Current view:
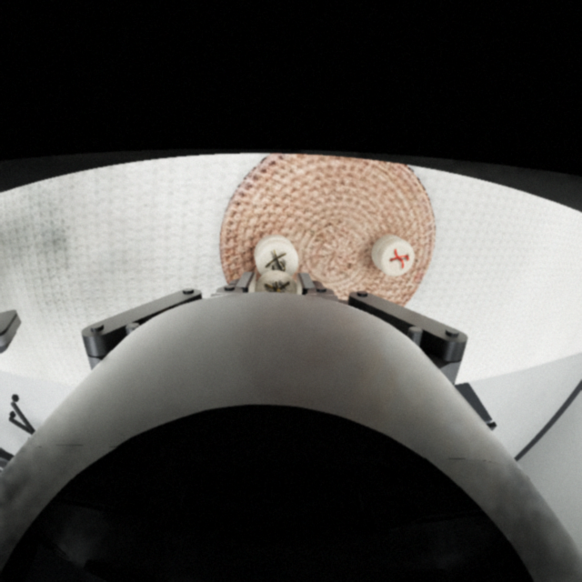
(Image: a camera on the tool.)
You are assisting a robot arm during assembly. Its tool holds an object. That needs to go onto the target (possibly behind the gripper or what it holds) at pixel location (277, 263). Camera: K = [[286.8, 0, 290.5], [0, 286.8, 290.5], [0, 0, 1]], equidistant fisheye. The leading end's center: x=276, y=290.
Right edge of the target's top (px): x=298, y=261
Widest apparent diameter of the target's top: 42 px
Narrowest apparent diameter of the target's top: 38 px
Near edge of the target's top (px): x=275, y=244
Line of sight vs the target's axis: 25°
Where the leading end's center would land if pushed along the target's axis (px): x=275, y=286

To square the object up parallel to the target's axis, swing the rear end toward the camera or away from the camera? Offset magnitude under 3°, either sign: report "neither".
Away

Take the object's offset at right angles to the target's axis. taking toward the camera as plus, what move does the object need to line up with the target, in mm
+15.7 mm

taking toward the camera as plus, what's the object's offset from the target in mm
-15.7 mm

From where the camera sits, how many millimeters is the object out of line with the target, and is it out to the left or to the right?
2.8 mm, to the left

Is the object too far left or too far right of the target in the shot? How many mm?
Left, 2.8 mm
